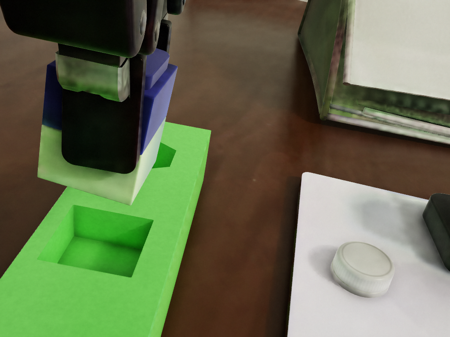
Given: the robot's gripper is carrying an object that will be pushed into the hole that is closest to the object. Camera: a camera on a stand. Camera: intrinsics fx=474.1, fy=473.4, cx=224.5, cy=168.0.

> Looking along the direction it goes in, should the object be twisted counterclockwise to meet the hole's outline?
Yes.

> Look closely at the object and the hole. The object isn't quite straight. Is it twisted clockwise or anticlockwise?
clockwise

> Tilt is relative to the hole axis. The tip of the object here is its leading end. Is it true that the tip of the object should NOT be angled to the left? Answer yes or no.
yes

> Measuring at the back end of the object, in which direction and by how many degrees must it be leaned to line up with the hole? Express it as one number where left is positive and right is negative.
+6°
